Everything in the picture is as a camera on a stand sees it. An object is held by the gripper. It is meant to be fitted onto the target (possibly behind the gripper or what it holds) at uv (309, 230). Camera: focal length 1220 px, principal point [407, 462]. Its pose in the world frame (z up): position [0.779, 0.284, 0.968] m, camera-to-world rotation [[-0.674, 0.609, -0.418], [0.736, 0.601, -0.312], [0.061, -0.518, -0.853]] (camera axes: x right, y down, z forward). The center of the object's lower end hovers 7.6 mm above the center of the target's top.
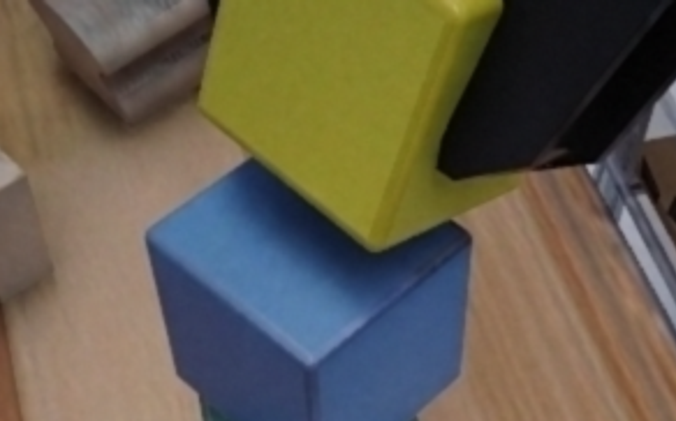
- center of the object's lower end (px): [362, 154]
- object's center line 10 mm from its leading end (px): [387, 80]
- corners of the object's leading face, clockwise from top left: [189, 113], [353, 65], [520, 191], [371, 261]
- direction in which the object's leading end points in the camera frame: [-0.32, 0.66, 0.68]
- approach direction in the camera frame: [-0.06, 0.52, 0.85]
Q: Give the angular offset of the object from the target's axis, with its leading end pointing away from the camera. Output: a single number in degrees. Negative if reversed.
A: -12.5
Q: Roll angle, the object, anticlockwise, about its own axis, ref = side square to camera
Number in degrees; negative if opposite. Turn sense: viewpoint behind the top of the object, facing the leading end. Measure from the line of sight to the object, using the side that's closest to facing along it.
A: -31.1
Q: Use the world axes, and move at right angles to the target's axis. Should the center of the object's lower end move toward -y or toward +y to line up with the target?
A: -y
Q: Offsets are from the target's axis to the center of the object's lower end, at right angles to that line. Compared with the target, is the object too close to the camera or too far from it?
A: Too far
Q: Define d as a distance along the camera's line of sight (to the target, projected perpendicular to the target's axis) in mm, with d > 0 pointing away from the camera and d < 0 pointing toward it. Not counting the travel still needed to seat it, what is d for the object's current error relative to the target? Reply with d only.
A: 5.5
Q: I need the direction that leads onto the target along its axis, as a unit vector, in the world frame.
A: [0.00, 0.00, -1.00]
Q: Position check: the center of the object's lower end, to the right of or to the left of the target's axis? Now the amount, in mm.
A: 6.1 mm right
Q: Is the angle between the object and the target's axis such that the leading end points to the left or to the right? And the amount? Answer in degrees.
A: 15.4° left
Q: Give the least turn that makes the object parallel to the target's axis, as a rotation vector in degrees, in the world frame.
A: [3, 20, 0]
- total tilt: 19.8°
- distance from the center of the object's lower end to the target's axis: 8.2 mm
